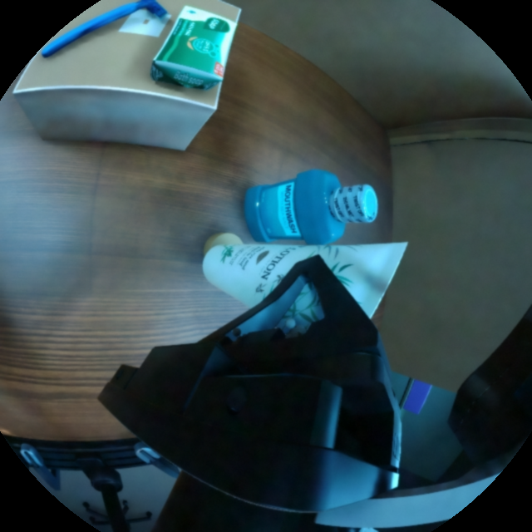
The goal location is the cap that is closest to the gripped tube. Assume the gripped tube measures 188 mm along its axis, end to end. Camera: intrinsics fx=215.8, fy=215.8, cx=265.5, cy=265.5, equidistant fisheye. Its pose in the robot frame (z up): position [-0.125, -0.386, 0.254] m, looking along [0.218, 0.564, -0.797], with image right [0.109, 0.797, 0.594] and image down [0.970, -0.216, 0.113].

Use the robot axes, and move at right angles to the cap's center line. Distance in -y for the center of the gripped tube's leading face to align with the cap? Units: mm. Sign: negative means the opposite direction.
-13.3
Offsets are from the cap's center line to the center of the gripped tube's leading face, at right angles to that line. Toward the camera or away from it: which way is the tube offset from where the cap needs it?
Toward
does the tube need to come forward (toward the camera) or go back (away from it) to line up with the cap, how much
back, 7.8 mm
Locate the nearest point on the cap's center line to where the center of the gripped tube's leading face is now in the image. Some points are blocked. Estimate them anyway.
(231, 252)
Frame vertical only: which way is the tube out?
Toward the bottom
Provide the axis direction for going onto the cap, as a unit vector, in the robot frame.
[0.00, 0.00, -1.00]
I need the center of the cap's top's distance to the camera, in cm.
25.7 cm
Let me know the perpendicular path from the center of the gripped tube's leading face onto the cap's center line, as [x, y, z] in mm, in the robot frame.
[-12.3, 13.3, 0.0]
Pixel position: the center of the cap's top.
(228, 252)
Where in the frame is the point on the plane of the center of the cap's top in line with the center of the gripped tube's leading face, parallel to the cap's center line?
(219, 265)
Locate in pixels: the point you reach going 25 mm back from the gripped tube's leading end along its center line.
(231, 267)
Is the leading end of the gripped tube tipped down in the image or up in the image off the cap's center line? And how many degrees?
Down, 2 degrees
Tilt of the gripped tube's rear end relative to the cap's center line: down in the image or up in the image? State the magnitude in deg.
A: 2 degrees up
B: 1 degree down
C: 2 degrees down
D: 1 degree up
A
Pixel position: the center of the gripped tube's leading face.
(222, 265)
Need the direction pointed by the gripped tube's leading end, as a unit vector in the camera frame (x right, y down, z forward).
[-0.54, -0.08, 0.84]
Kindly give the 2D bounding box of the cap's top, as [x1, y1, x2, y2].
[209, 232, 245, 272]
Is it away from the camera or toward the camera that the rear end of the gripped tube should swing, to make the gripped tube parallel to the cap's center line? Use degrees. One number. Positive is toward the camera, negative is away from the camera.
-4
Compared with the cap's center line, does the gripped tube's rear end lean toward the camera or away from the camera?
Toward
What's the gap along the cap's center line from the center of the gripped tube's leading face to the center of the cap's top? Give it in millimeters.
Unclear from this far: probably 1 to 28 mm. A closer look would help.
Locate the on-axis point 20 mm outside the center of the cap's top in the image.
(236, 253)
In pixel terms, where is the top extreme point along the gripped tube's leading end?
(226, 245)
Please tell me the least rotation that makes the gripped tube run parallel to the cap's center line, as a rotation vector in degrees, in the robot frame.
[-3, 3, 0]
